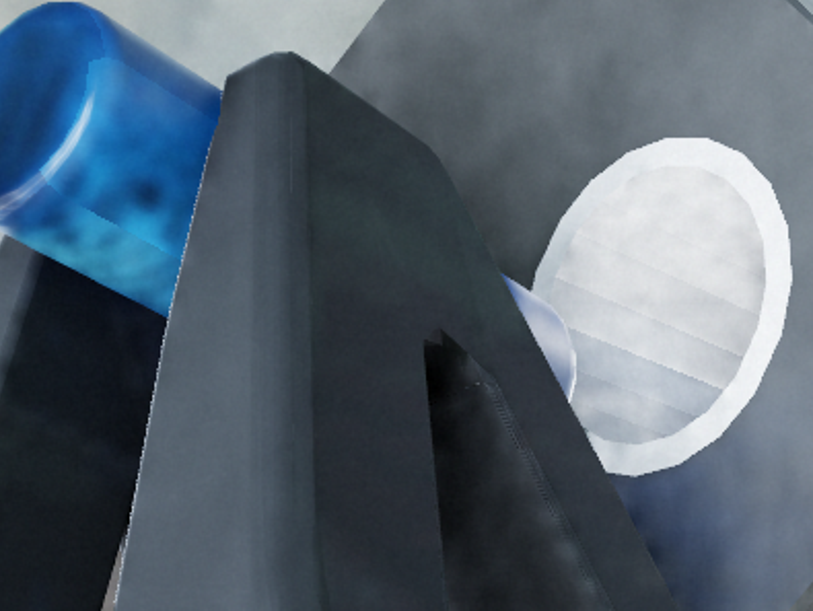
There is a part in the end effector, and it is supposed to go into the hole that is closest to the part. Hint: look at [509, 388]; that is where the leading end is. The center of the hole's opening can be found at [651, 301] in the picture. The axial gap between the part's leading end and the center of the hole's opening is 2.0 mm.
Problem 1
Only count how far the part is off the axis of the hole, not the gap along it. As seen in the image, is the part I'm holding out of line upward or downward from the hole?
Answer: downward

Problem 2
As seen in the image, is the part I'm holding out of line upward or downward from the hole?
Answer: downward

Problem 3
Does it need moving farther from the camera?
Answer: No.

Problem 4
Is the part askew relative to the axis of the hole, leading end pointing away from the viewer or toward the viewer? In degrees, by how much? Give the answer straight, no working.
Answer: away, 7.2°

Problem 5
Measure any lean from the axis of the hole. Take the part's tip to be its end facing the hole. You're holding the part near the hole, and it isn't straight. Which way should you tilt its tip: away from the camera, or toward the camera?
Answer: toward

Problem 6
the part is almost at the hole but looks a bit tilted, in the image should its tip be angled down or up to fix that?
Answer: its tip should be angled up.

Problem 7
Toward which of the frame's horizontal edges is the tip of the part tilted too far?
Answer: Toward the bottom edge

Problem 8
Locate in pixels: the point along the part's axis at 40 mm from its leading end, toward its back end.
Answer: [51, 132]

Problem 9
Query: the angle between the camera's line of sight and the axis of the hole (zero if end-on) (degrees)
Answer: 40.1°

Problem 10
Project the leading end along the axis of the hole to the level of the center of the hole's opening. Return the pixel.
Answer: [531, 396]
